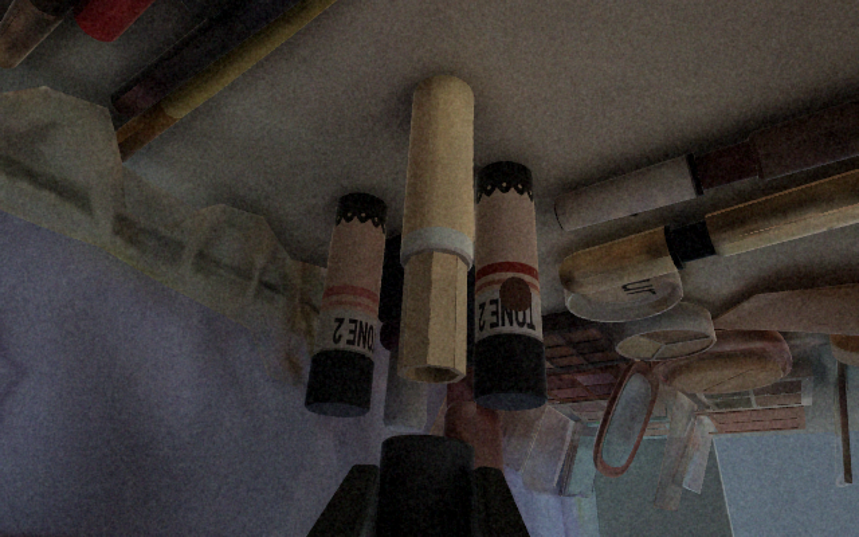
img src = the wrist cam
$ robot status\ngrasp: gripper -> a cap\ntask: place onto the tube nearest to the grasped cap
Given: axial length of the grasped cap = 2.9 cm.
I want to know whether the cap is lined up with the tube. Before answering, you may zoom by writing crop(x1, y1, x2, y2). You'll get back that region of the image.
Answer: crop(300, 277, 560, 537)
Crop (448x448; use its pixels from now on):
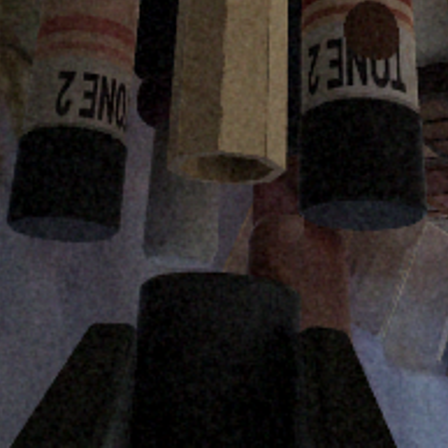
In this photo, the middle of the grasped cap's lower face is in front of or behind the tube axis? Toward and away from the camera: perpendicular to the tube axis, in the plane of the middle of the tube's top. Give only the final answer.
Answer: behind
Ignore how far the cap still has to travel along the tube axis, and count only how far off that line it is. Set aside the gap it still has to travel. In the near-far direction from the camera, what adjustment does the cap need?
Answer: Move it nearer the camera.
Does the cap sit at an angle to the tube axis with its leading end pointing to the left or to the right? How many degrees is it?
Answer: right, 1°
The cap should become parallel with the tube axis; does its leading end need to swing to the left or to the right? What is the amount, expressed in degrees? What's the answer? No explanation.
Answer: left, 1°
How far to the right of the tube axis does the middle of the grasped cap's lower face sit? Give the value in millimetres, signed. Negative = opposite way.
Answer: -0.1
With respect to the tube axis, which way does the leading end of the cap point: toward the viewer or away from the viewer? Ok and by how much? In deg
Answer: away, 1°
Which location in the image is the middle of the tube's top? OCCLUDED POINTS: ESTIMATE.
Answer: (226, 169)
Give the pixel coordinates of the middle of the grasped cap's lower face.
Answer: (220, 287)
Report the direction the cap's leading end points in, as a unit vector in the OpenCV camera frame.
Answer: [0.06, -0.87, 0.48]
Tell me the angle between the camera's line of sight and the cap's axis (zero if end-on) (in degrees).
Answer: 80°
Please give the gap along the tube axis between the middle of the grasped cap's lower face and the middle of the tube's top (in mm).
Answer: 13.0 mm
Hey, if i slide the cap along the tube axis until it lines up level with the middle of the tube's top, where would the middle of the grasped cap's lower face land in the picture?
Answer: (225, 178)
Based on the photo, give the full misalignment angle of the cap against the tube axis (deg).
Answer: 1°
